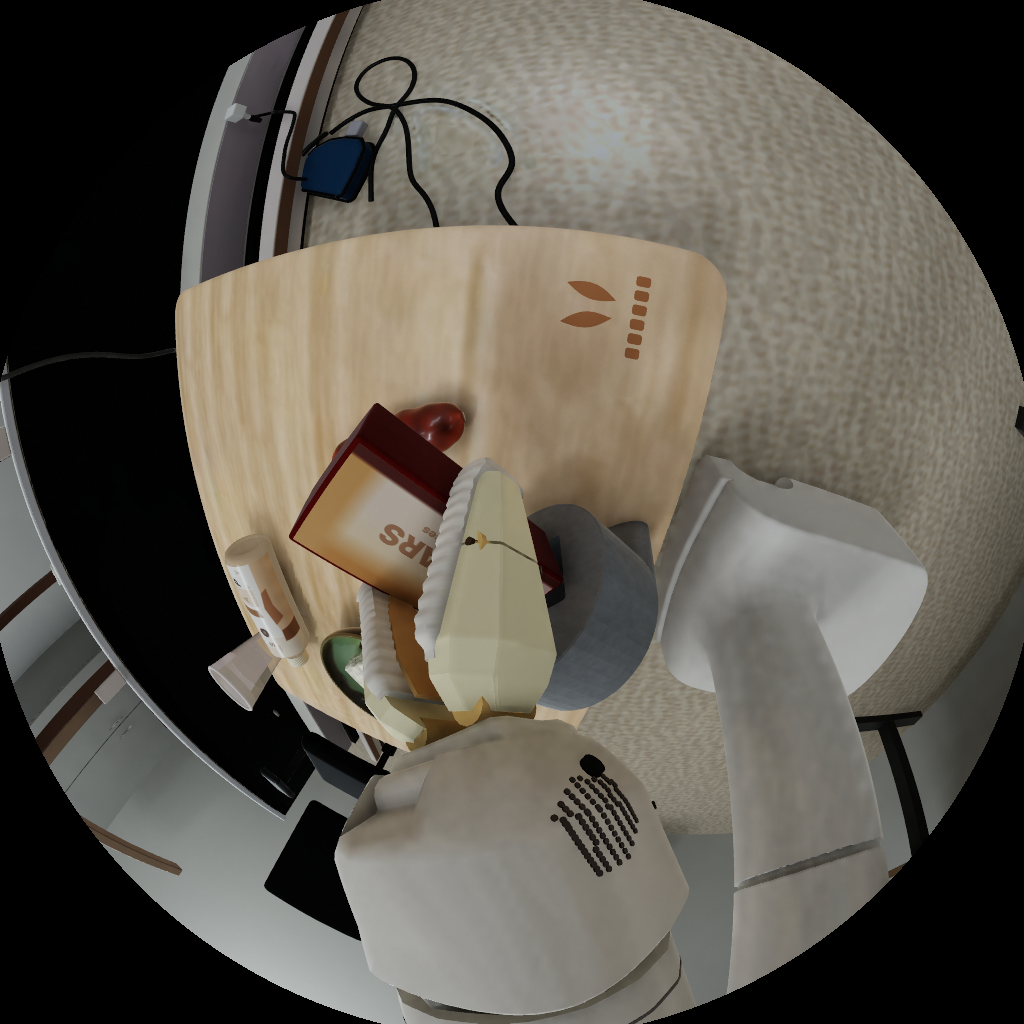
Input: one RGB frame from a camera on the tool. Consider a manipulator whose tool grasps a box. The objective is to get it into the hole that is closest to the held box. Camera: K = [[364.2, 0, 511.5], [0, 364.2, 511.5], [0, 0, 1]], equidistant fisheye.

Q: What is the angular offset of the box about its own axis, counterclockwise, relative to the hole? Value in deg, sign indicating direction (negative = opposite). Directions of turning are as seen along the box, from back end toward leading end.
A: 12
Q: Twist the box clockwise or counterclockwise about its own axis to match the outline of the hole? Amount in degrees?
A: Clockwise, 12°
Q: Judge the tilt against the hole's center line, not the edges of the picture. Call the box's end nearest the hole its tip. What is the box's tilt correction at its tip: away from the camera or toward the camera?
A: The tip needs 4° toward the camera.
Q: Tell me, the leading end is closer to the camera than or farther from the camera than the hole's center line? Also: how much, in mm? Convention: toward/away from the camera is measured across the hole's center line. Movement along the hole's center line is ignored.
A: Farther, 0.4 mm
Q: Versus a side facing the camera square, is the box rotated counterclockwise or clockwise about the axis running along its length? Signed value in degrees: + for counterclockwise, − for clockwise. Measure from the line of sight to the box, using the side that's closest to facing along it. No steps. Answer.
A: -31
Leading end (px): (515, 587)
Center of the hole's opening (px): (520, 589)
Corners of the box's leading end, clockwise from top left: (476, 590), (545, 531), (566, 581), (484, 643)
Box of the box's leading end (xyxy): [476, 531, 566, 643]
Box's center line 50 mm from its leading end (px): (446, 544)
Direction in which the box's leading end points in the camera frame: [0.69, 0.53, 0.50]
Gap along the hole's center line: 3.5 mm
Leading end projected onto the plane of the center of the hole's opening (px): (519, 589)
